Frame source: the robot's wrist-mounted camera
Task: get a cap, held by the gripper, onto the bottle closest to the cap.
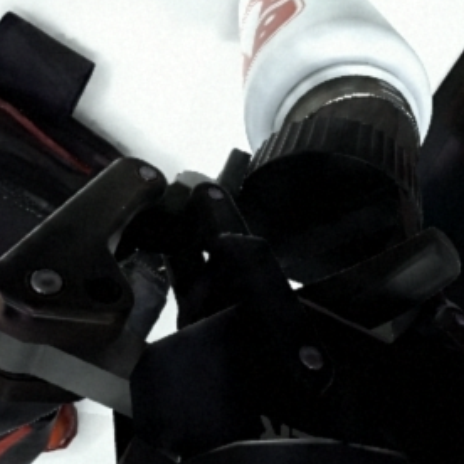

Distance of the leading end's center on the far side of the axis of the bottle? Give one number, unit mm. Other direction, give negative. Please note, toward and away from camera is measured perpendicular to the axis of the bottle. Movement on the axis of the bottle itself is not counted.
+1.0
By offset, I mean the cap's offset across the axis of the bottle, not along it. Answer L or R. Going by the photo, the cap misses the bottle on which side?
L
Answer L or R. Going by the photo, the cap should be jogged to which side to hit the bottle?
R
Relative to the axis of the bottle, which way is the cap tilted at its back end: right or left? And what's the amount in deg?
16.1 degrees left
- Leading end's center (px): (331, 190)
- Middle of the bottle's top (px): (353, 158)
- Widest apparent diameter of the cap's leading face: 172 px
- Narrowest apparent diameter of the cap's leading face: 133 px
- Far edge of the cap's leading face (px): (352, 249)
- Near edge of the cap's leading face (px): (305, 117)
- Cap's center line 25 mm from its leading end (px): (323, 233)
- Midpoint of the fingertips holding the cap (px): (321, 208)
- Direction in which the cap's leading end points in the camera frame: [0.19, -0.68, 0.71]
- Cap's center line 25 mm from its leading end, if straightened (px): (342, 230)
